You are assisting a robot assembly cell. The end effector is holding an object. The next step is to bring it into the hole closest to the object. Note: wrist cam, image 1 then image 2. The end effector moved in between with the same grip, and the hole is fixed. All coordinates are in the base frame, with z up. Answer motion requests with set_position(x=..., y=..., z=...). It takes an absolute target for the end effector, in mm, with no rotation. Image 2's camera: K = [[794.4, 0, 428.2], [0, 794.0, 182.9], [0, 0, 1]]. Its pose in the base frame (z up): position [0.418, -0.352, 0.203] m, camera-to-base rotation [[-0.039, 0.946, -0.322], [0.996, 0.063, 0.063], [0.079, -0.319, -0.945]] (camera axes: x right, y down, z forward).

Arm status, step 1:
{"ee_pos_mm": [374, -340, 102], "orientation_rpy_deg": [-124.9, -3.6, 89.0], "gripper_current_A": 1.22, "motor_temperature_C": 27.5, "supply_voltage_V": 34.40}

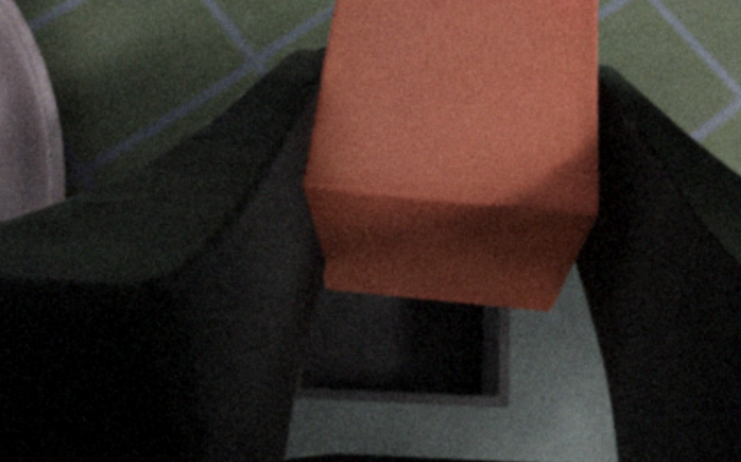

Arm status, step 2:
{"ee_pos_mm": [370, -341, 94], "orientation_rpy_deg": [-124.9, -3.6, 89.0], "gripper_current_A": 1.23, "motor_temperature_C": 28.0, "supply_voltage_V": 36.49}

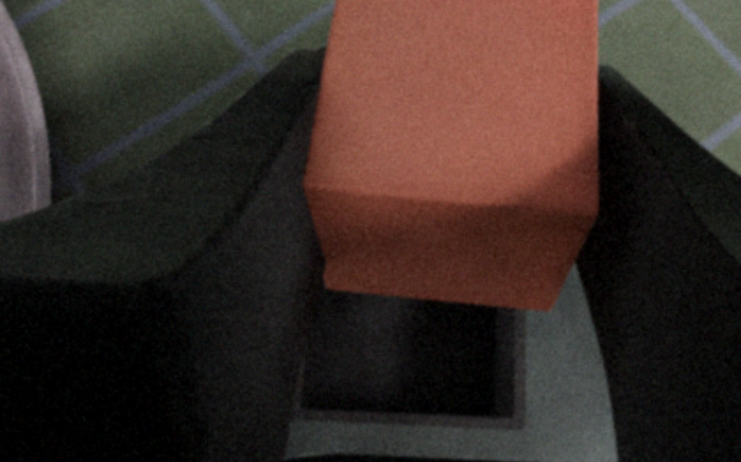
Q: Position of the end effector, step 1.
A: [374, -340, 102]
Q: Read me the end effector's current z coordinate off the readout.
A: 94 mm
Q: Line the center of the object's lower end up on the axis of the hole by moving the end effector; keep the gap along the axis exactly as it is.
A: set_position(x=386, y=-346, z=94)
